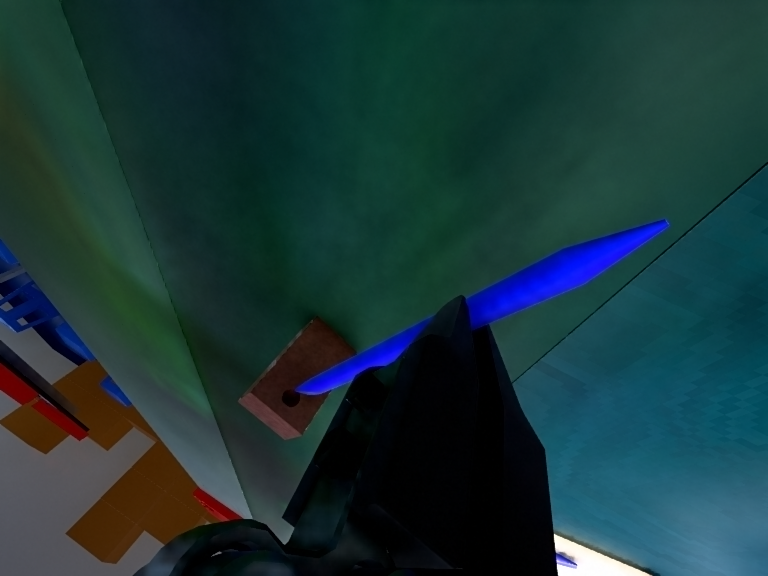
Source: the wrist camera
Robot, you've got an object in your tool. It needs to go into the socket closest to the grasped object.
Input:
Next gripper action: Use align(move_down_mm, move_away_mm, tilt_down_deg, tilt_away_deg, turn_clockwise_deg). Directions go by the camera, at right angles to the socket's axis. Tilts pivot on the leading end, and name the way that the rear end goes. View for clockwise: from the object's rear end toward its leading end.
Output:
align(-0.1, -2.4, -1, -1, 0)
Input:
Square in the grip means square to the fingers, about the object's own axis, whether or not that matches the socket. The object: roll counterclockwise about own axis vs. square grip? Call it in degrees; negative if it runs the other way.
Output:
+25
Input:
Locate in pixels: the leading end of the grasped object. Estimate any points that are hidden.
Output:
(301,392)
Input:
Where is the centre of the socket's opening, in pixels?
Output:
(291,397)
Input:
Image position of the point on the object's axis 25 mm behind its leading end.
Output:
(324,381)
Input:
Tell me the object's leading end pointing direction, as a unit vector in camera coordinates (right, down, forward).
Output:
[-0.59, 0.42, 0.69]
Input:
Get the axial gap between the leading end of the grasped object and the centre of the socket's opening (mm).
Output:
9
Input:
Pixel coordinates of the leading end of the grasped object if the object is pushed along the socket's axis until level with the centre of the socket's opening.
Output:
(295,395)
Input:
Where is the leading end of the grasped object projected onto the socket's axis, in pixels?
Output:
(297,394)
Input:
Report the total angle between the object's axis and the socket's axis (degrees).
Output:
1
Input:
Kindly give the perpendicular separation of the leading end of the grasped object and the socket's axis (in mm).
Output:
2
